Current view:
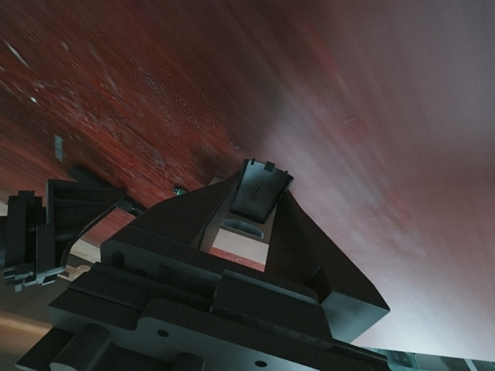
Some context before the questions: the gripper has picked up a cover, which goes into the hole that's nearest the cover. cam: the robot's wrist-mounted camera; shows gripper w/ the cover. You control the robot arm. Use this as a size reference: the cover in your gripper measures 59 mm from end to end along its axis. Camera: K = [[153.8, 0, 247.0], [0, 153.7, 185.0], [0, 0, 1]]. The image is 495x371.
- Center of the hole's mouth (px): [242, 226]
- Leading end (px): [246, 216]
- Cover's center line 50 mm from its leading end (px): [266, 174]
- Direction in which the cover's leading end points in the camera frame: [-0.28, 0.73, 0.63]
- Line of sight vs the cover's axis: 41 deg
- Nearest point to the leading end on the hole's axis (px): [246, 218]
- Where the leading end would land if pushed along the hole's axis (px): [243, 225]
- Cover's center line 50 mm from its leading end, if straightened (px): [262, 174]
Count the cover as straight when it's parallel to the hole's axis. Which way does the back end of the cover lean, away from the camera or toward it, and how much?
Away from the camera, 2 degrees.
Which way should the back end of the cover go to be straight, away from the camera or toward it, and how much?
Toward the camera, 2 degrees.
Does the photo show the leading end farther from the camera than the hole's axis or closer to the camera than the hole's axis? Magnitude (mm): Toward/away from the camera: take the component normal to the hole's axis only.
Farther, 2.0 mm
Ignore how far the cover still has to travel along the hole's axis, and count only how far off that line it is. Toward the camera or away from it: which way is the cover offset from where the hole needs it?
Away
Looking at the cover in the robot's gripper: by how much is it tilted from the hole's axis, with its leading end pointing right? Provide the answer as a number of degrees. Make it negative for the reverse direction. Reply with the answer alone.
-3
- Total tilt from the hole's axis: 4 deg
